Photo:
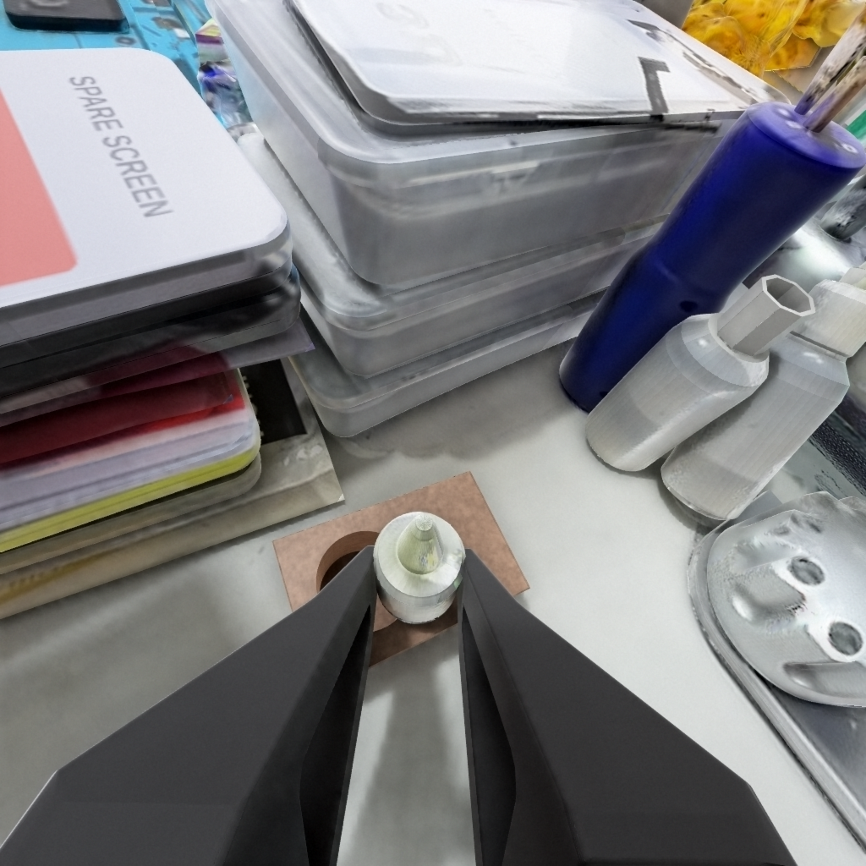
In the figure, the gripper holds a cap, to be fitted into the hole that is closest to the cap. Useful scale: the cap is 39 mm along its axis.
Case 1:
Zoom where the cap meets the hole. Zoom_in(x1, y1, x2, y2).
zoom_in(260, 410, 560, 710)
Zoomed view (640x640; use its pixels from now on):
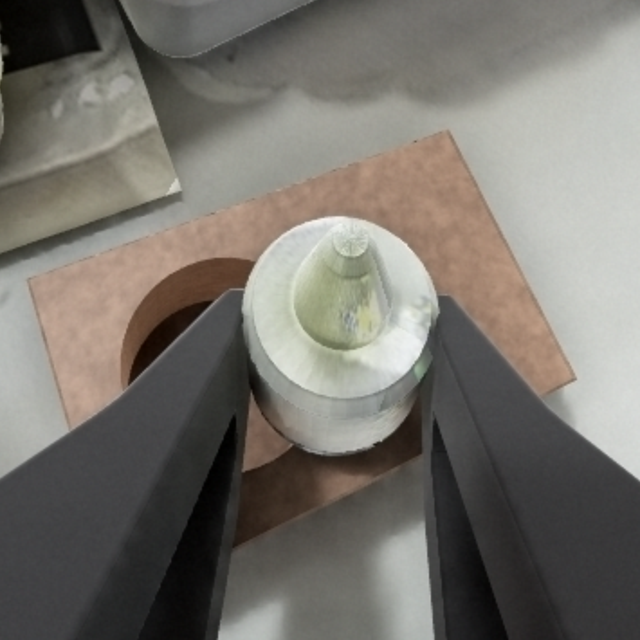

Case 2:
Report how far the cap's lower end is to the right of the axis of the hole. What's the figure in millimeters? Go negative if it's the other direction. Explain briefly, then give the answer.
Leading end at (333, 363), hole at (225, 359)
Gap along the axis ≈ 7.3 mm
Pushed straight in, it lands at (325, 373)
Its miss has a component of 99.9 px right
Scale that way ≈ 7.37 px/mm
Offset = 99.9 / 7.37 = 13.6 mm
Final answer: 13.6

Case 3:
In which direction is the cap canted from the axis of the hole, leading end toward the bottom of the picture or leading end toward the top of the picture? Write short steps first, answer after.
Leading end at (333, 363)
30 mm back along its center line: (340, 271)
If it were straight, that would be at (379, 305)
The difference has a component of 32.9 px toward the top of the picture
At about 9.78 px/mm, that's 32.9 / 9.78 = 3.4 mm
Its tail end leans asin(3.4 / 30) = 7° that way, so its leading end points toward the bottom of the picture
Final answer: down

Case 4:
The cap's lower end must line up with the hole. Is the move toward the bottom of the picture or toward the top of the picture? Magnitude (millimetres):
1.3 mm up

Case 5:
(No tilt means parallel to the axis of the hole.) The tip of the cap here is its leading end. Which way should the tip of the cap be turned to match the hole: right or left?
Left

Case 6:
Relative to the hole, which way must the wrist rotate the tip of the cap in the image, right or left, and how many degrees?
Left, 8 degrees
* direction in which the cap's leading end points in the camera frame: [-0.06, 0.59, 0.80]
